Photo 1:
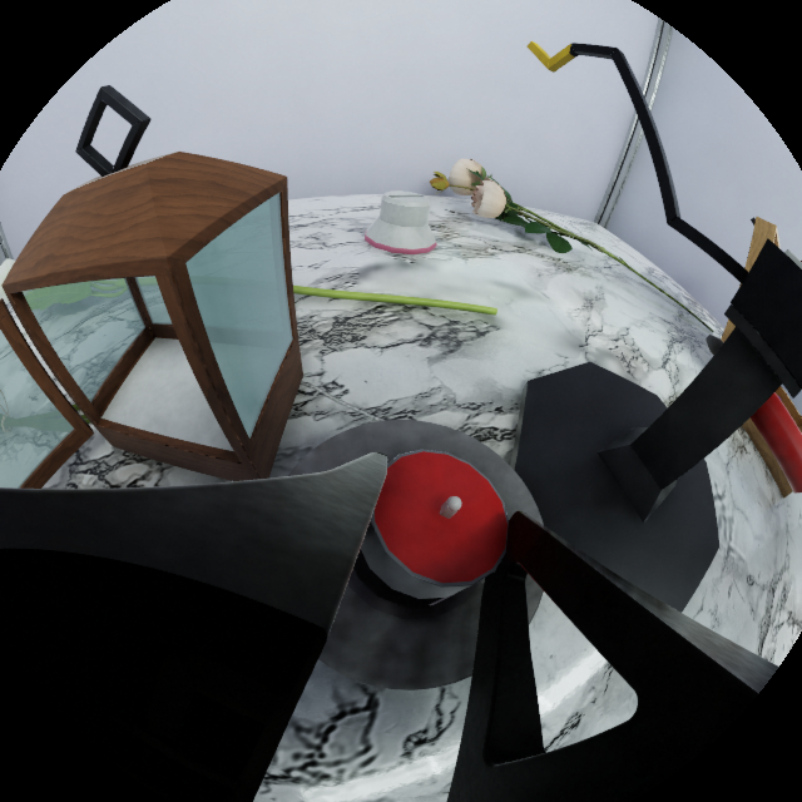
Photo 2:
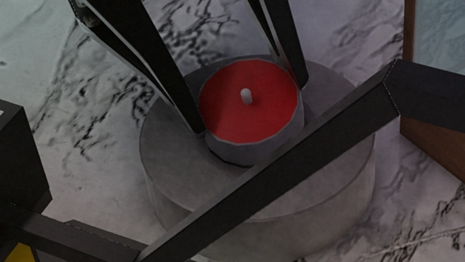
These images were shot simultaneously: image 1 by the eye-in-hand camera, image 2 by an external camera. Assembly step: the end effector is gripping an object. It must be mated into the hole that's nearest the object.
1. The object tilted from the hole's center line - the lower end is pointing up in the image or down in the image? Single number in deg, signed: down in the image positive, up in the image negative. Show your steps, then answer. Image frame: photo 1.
Lower end at x=424, y=532
20 mm back along its center line: x=456, y=500
If it were straight, that would be at x=441, y=509
The difference has a component of 9.6 px up in the image
At about 4.06 px/mm, that's 9.6 / 4.06 = 2.4 mm
Its top leans asin(2.4 / 20) = 7° that way, so its lower end points down in the image
So: 7

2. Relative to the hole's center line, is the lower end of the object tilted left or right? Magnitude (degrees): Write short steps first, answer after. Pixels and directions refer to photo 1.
Lower end at x=424, y=532
20 mm back along its center line: x=456, y=500
If it were straight, that would be at x=441, y=509
The difference has a component of 16.8 px right
At about 4.23 px/mm, that's 16.8 / 4.23 = 4.0 mm
Its top leans asin(4.0 / 20) = 12° that way, so its lower end points left
So: left, 12 deg
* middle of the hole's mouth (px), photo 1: x=415, y=541
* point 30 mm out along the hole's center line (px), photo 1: x=438, y=507
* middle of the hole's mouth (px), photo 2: x=255, y=130
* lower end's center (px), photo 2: x=253, y=121
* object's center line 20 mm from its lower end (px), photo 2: x=245, y=91
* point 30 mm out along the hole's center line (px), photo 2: x=249, y=70
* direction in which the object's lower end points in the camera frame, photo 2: [0.16, 0.53, 0.83]
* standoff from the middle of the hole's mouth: 6.4 mm
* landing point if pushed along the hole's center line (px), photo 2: x=254, y=133
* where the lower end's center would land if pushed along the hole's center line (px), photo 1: x=420, y=538

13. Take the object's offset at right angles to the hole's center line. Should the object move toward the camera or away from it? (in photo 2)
away

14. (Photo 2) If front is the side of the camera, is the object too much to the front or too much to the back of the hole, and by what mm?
Too much to the front, 1.6 mm.

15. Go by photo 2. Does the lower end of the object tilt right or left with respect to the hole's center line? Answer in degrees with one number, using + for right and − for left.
5

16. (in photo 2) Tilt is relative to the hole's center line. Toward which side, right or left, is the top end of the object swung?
left

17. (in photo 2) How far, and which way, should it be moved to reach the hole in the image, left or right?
0.7 mm right
